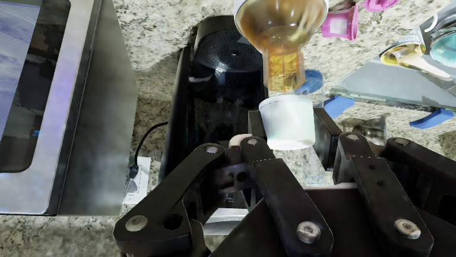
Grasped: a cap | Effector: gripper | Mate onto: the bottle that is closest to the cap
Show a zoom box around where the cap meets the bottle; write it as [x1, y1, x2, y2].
[190, 10, 350, 170]
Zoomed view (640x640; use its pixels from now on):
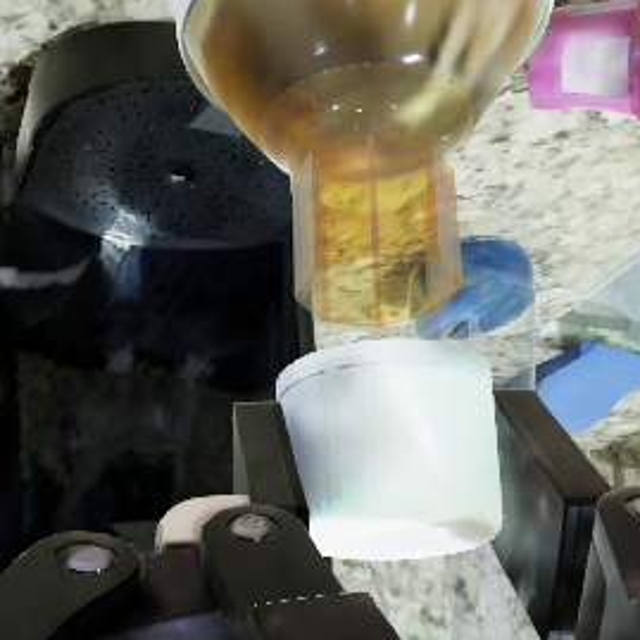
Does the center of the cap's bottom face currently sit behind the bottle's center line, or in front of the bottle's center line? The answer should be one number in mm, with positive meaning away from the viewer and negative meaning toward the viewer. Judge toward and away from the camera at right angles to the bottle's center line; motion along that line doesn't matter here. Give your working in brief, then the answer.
Leading end at [381, 380], bottle at [377, 292]
Gap along the axis ≈ 19.0 mm
Pushed straight on, it lands at [375, 268]
Its miss has a component of 24.1 px toward the viewer
Scale that way ≈ 2.96 px/mm
Offset = 24.1 / 2.96 = 8.1 mm
So: -8.1
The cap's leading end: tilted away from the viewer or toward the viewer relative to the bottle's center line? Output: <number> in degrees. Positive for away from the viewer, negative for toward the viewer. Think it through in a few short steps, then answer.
Leading end at [381, 380]
20 mm back along its center line: [386, 507]
If it were straight, that would be at [387, 507]
The difference has a component of 0.5 px away from the viewer
At about 1.93 px/mm, that's 0.5 / 1.93 = 0.3 mm
Its tail end leans asin(0.3 / 20) = 1° that way, so its leading end points toward the viewer
So: -1
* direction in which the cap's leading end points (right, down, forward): [0.03, -0.95, 0.30]
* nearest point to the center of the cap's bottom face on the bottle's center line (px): [382, 400]
